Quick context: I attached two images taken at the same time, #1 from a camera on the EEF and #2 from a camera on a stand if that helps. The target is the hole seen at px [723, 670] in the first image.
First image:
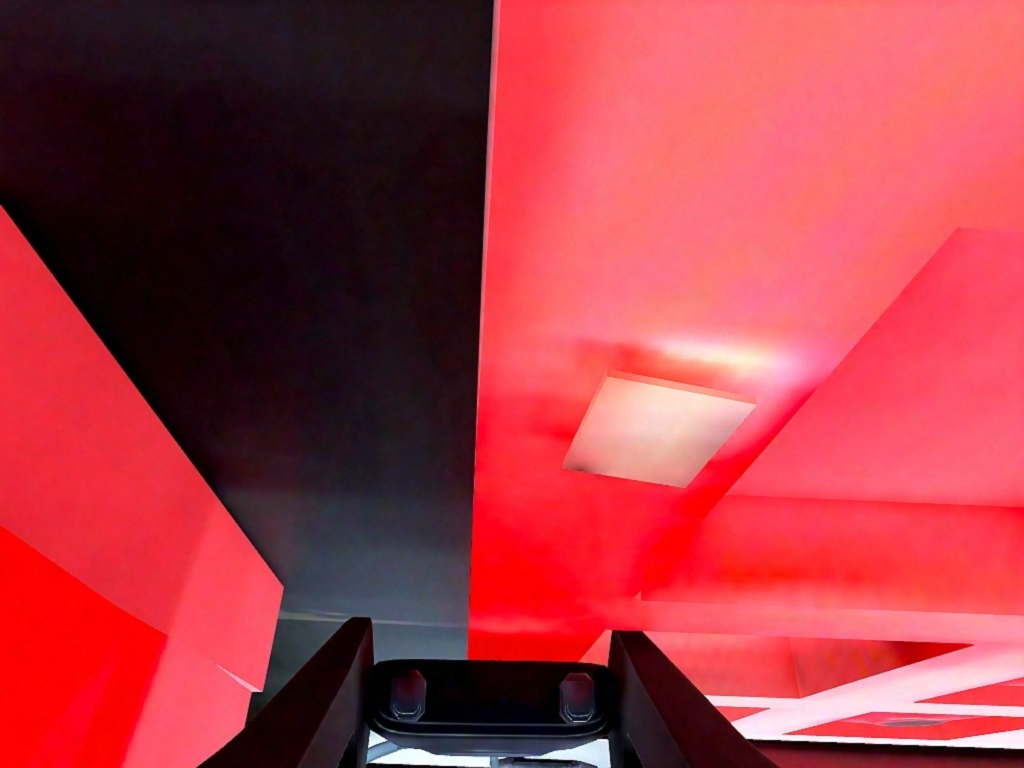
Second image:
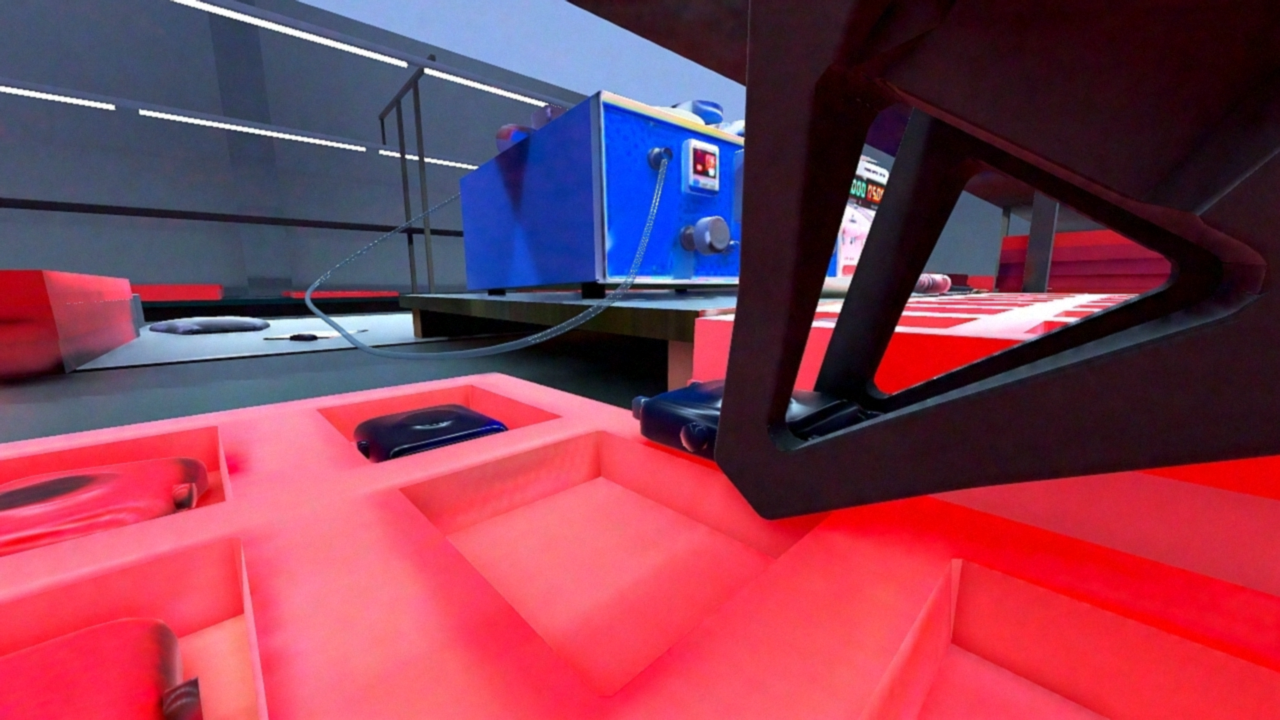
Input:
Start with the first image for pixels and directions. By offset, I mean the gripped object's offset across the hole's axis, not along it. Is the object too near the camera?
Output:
Yes

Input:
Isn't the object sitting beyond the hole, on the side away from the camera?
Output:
No

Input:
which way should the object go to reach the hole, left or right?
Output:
right

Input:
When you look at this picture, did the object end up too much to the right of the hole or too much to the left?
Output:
left

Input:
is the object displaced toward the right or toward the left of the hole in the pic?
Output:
toward the left
